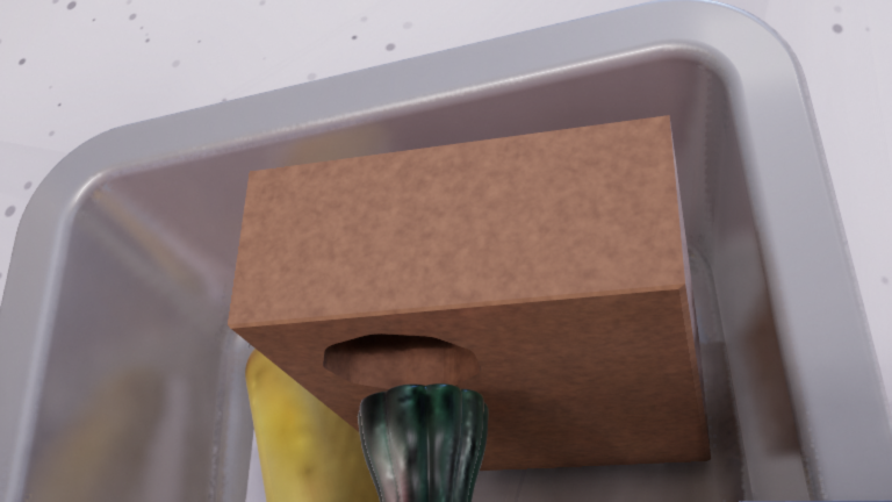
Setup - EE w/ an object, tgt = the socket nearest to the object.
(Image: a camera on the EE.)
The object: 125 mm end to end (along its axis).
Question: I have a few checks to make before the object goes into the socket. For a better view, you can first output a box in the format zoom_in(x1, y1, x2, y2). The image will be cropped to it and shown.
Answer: zoom_in(230, 152, 580, 502)
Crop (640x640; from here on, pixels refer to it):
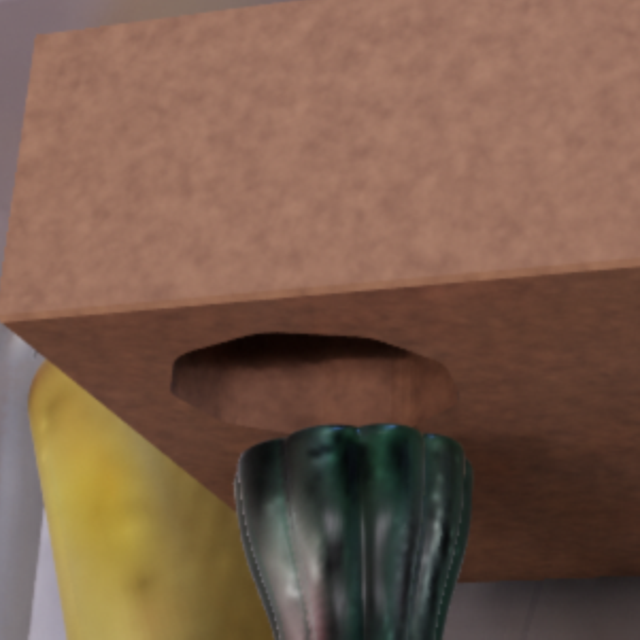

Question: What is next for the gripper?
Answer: Move the object 4.4 mm left and 2.6 mm away from the camera. Then slide it straight in.

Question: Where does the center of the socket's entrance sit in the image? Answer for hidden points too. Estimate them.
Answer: (313, 388)

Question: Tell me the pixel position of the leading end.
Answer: (355, 454)

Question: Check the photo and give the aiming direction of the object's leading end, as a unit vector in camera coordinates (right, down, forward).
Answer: [0.02, -0.89, 0.46]

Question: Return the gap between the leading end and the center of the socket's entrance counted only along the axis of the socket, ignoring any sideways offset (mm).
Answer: 7.5 mm

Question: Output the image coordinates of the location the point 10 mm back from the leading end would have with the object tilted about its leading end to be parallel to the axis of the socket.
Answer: (351, 556)

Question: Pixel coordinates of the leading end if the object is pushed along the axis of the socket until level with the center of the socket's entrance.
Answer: (358, 380)
